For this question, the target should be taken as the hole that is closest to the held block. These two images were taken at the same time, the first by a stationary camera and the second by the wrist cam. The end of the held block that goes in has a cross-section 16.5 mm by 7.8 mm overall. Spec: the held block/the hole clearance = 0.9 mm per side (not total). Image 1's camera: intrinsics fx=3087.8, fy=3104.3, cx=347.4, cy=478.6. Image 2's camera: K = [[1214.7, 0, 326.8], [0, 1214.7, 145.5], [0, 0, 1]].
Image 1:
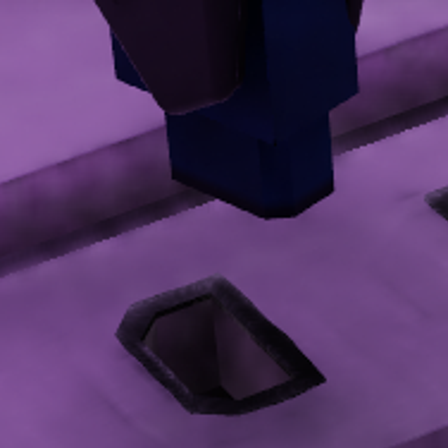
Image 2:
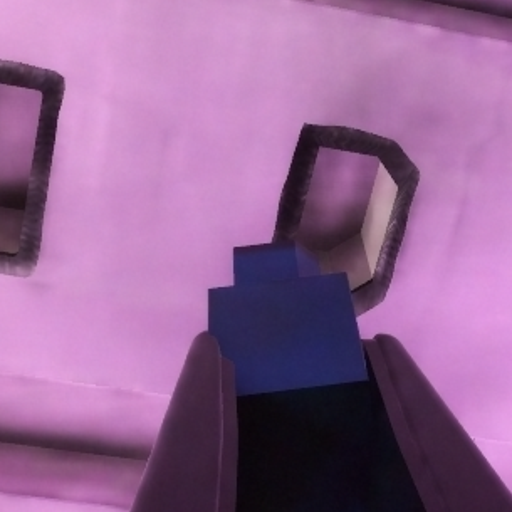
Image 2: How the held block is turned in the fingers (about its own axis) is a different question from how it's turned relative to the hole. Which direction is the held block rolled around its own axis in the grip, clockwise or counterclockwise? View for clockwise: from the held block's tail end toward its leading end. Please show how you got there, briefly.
Across its leading end, its midline runs from (242, 322) to (323, 312)
Square in the fingers, that would run from (242, 316) to (323, 317)
So it's rolled about 9° counterclockwise
So: Counterclockwise
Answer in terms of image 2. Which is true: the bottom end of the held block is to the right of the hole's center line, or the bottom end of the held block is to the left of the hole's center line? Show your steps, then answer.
Leading end at (283, 317), hole at (343, 229)
Gap along the axis ≈ 15.6 mm
Pushed straight in, it lands at (274, 239)
Its miss has a component of 69.8 px left
Scale that way ≈ 9.26 px/mm
Offset = 69.8 / 9.26 = 7.5 mm
So: Left
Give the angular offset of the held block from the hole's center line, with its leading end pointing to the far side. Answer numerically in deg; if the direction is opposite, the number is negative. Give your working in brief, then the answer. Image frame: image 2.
Leading end at (283, 317)
20 mm back along its center line: (296, 449)
If it were straight, that would be at (298, 449)
The difference has a component of 0.4 px to the near side
At about 9.93 px/mm, that's 0.4 / 9.93 = 0.0 mm
Its tail end leans asin(0.0 / 20) = 0° that way
So: 0
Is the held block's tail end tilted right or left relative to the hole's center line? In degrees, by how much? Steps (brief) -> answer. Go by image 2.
Leading end at (283, 317)
20 mm back along its center line: (296, 449)
If it were straight, that would be at (298, 449)
The difference has a component of 2.1 px left
At about 12.32 px/mm, that's 2.1 / 12.32 = 0.2 mm
Its tail end leans asin(0.2 / 20) = 1° that way, so its leading end points right
So: Left, 1°
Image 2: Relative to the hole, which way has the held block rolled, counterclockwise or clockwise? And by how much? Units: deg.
Counterclockwise, 18°
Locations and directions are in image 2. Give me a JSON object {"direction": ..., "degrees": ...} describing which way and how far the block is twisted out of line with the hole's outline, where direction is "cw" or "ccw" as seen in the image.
{"direction": "ccw", "degrees": 18}
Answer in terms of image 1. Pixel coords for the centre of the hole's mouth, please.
(209, 350)
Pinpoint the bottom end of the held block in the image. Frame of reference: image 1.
(245, 181)
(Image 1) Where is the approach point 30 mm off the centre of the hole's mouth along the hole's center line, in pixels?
(178, 85)
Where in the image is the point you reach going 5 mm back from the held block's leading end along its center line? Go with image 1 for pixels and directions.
(241, 137)
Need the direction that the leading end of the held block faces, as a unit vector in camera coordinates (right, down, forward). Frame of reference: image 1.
[0.06, 0.80, 0.60]
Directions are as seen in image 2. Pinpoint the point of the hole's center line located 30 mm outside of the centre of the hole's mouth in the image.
(380, 393)
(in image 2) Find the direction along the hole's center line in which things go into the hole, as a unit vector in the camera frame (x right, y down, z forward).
[-0.10, -0.41, 0.91]
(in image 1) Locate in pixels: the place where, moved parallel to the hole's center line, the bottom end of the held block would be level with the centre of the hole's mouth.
(259, 314)
